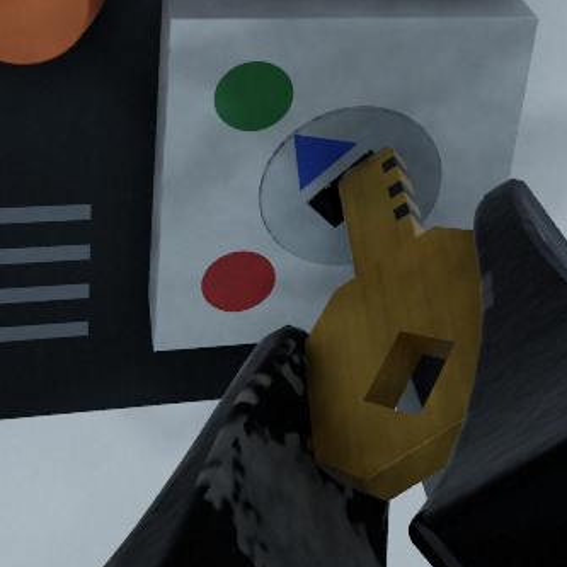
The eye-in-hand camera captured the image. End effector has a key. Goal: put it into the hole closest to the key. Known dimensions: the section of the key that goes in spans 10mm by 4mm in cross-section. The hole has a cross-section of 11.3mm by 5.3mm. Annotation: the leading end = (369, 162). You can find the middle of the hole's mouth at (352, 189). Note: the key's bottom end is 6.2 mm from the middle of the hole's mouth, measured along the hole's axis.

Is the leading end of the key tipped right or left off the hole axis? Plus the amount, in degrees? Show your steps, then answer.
Leading end at (369, 162)
50 mm back along its center line: (430, 424)
If it were straight, that would be at (474, 408)
The difference has a component of 46.6 px left
At about 9.03 px/mm, that's 46.6 / 9.03 = 5.2 mm
Its rear end leans asin(5.2 / 50) = 6° that way, so its leading end points right
Final answer: 6° right
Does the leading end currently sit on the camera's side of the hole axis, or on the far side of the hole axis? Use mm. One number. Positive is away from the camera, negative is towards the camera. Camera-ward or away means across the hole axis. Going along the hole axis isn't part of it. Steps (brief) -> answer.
Leading end at (369, 162), hole at (352, 189)
Gap along the axis ≈ 6.2 mm
Pushed straight in, it lands at (359, 140)
Its miss has a component of 41.5 px towards the camera
Scale that way ≈ 5.2 px/mm
Offset = 41.5 / 5.2 = 8.0 mm
Final answer: -8.0
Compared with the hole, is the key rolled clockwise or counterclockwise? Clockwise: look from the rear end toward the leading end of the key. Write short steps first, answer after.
Across its leading end, its midline runs from (344, 178) to (393, 146)
Matched to the hole, that would run from (346, 179) to (392, 145)
So it's rolled about 3° clockwise
Final answer: Clockwise
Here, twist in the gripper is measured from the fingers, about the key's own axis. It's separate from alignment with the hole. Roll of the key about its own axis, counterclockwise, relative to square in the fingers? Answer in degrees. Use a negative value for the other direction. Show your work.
Across its leading end, its midline runs from (344, 178) to (393, 146)
Square in the fingers, that would run from (345, 178) to (393, 146)
So it's rolled about 1° clockwise
Final answer: -1
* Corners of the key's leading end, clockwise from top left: (339, 172), (387, 140), (398, 152), (350, 184)
